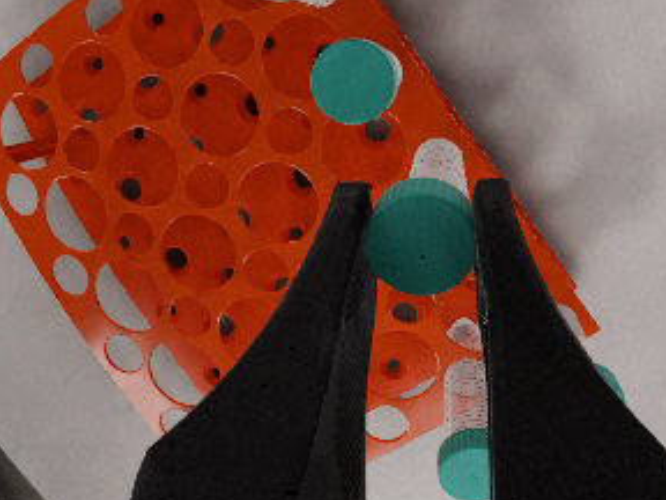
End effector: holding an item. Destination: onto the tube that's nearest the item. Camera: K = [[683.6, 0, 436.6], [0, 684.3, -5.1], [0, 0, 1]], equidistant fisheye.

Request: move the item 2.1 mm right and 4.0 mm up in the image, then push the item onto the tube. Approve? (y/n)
No. That move goes the wrong way. Tilt the item's tail end 5.6° up in the image, pivoting on its leading end. Shift the item 2.1 mm right and 4.0 mm down in the image. Then push it straight on.
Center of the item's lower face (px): (423, 227)
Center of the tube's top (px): (435, 208)
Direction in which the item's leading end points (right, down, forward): [0.03, -0.02, 1.00]

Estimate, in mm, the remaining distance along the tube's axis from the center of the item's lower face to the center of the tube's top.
Can't tell exactly when looking along the axis: about 29 to 47 mm. A side view would settle it.
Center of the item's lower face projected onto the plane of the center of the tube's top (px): (427, 192)
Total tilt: 5.7°
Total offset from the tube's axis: 4.5 mm
